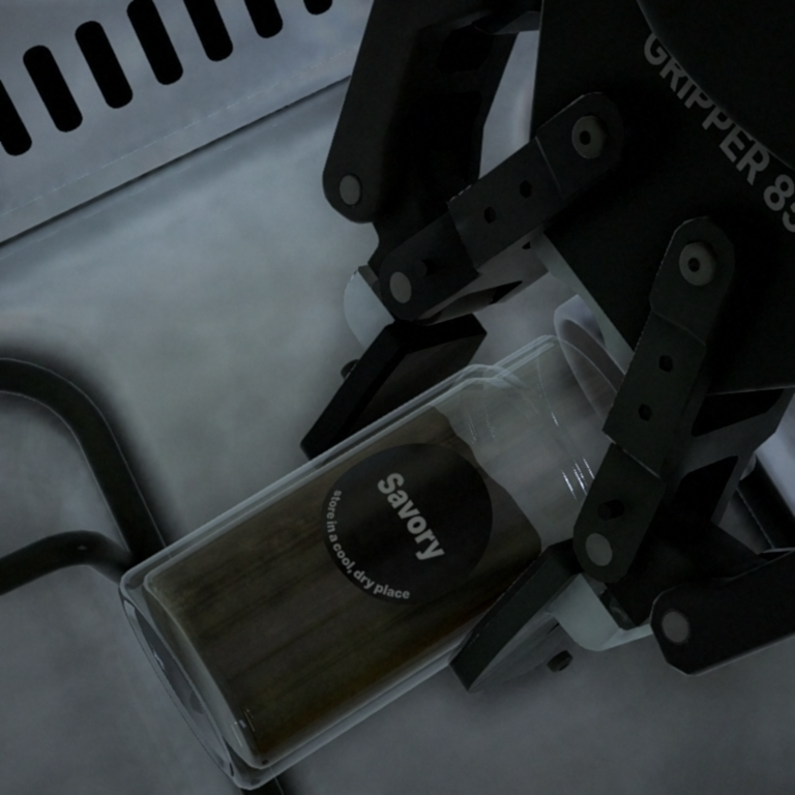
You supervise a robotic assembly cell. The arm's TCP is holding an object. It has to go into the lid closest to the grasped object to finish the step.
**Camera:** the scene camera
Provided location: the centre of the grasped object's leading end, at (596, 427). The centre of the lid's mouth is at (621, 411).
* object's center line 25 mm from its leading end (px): (484, 496)
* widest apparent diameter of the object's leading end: 213 px
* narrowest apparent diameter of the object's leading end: 71 px
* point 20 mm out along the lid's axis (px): (531, 471)
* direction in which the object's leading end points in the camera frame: [0.83, -0.50, 0.26]
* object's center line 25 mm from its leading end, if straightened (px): (483, 502)
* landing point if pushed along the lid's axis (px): (621, 410)
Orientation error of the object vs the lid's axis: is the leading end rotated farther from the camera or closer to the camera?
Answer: farther
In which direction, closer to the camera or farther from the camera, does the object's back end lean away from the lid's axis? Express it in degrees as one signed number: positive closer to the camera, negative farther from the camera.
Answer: 9
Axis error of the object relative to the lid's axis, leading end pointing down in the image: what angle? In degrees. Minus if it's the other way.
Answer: 2
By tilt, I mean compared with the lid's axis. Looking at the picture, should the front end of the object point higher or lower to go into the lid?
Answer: higher
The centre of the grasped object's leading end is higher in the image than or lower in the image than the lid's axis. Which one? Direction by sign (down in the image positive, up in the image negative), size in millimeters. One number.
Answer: -0.2
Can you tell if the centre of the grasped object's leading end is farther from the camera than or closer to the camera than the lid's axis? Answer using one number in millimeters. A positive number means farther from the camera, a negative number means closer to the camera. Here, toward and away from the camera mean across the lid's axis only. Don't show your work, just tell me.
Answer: -0.1
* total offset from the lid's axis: 0.2 mm
